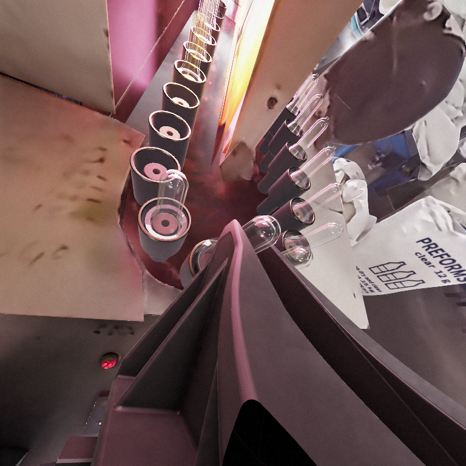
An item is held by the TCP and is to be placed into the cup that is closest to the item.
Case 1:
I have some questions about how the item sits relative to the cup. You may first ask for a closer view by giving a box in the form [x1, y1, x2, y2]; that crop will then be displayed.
[170, 180, 300, 310]
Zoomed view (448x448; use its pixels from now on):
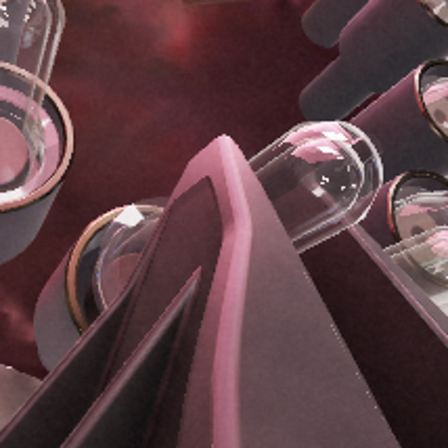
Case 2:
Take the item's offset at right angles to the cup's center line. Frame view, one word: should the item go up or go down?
up
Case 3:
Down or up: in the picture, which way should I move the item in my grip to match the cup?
up
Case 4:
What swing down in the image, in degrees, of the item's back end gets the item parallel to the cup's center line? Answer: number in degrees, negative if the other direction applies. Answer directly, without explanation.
1
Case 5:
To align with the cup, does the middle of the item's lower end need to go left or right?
Right
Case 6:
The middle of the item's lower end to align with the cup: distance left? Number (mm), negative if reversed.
-2
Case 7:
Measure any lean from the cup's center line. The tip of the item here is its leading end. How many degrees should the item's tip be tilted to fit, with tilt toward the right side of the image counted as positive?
5°
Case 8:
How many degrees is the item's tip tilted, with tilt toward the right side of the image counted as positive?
-5°
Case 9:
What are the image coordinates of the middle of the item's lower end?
(147, 286)
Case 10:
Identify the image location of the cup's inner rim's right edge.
(218, 290)
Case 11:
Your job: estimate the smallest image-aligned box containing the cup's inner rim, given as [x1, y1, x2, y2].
[77, 213, 218, 359]
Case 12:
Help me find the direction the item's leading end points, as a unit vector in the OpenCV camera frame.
[-0.50, 0.40, 0.77]
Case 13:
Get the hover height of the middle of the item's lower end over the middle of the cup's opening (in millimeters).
4
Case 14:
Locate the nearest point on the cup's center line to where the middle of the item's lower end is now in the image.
(157, 278)
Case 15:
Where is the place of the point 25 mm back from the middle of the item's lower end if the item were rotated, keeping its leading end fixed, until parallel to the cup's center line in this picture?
(190, 253)
